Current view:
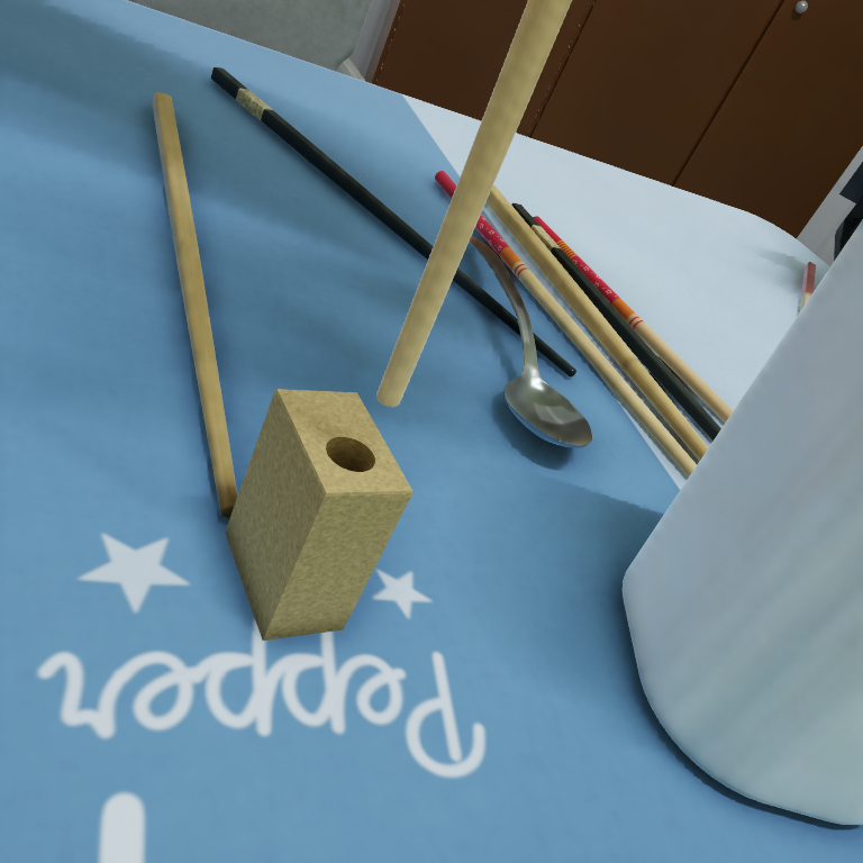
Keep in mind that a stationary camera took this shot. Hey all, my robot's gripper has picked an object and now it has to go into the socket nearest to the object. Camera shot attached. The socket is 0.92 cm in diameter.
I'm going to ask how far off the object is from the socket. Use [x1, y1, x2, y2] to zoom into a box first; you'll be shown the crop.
[240, 250, 490, 500]
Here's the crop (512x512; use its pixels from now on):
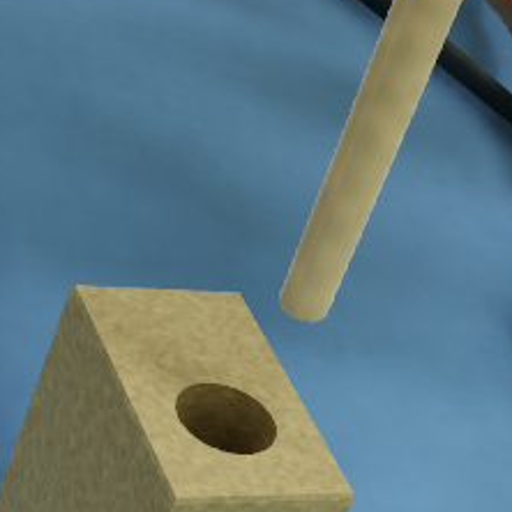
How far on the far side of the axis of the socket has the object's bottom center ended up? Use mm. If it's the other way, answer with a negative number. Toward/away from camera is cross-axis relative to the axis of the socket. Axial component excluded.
0
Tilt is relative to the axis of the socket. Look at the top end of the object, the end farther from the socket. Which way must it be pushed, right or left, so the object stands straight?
Right
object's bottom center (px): (301, 309)
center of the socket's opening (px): (226, 418)
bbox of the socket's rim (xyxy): [175, 382, 276, 454]
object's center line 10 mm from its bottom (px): (341, 211)
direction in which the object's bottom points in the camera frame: [-0.34, 0.75, 0.56]
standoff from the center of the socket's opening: 13 mm
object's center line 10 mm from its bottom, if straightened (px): (345, 211)
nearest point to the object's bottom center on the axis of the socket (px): (278, 299)
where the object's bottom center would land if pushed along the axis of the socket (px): (247, 427)
